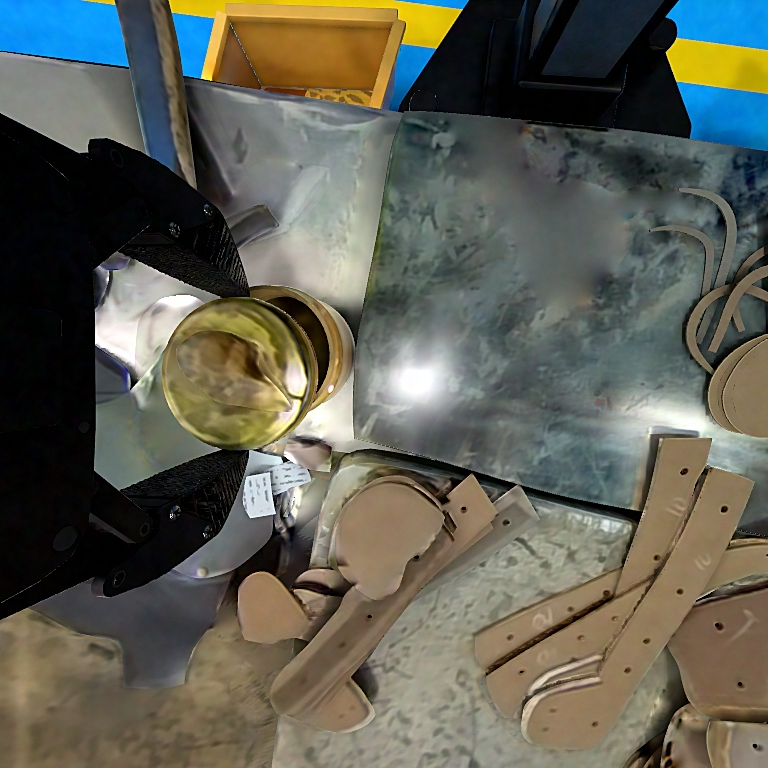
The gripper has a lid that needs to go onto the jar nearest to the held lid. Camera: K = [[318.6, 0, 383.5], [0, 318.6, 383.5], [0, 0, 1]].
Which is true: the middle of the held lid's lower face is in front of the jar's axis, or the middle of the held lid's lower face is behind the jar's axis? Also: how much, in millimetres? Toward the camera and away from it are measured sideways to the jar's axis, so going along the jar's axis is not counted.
Behind, 10.9 mm
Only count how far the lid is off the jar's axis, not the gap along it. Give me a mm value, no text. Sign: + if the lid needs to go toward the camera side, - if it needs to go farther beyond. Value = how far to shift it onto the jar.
10.9
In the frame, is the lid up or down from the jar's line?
It's down from the line in the frame.
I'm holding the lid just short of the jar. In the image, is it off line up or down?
down
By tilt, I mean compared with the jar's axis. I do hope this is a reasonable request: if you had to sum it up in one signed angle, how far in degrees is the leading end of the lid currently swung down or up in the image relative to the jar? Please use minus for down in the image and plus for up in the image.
-6°
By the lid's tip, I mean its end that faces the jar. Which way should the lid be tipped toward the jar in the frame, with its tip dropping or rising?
rising
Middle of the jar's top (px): [266, 354]
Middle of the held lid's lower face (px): [244, 374]
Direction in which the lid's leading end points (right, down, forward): [0.05, -0.01, 1.00]
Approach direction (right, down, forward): [0.04, -0.12, 0.99]
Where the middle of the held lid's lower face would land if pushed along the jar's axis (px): [251, 373]
